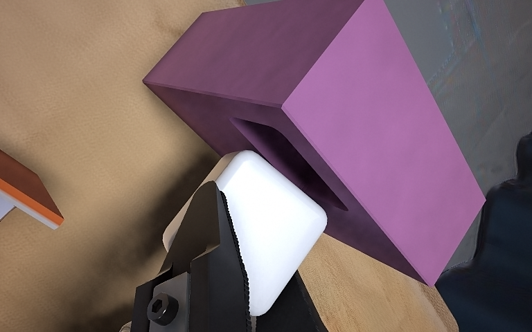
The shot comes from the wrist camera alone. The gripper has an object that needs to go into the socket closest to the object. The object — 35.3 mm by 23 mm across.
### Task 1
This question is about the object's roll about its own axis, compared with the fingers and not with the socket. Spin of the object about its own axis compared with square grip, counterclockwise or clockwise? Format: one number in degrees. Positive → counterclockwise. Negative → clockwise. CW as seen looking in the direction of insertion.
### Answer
25

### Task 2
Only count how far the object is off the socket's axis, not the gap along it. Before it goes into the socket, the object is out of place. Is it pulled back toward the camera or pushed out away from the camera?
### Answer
Pushed out

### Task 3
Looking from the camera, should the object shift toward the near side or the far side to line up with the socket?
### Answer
Near side

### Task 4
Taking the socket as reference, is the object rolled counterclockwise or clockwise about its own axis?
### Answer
Counterclockwise

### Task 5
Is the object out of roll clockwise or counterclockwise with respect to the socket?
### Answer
Counterclockwise

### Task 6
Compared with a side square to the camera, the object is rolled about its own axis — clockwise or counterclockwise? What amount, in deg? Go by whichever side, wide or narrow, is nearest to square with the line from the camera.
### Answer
Clockwise, 16°

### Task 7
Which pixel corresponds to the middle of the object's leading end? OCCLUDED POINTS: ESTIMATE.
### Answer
(280, 179)

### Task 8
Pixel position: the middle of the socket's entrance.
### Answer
(288, 164)

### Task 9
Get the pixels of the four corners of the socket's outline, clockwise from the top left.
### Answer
(223, 114), (277, 128), (352, 214), (296, 190)

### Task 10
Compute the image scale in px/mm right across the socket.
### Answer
3.6

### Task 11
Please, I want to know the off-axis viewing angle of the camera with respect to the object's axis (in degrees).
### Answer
78°

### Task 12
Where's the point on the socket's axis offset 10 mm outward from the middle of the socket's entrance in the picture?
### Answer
(267, 192)

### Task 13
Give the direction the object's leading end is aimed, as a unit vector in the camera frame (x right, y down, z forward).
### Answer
[0.59, -0.78, 0.21]

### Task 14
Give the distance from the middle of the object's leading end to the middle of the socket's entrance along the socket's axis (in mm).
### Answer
2 mm

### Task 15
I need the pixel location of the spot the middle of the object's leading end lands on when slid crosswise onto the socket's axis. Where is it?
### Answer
(284, 169)

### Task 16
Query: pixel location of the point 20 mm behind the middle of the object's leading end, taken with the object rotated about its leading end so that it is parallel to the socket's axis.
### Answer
(241, 231)

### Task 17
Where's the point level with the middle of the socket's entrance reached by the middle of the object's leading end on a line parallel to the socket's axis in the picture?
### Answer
(284, 175)

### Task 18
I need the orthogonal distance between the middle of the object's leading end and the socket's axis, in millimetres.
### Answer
14 mm
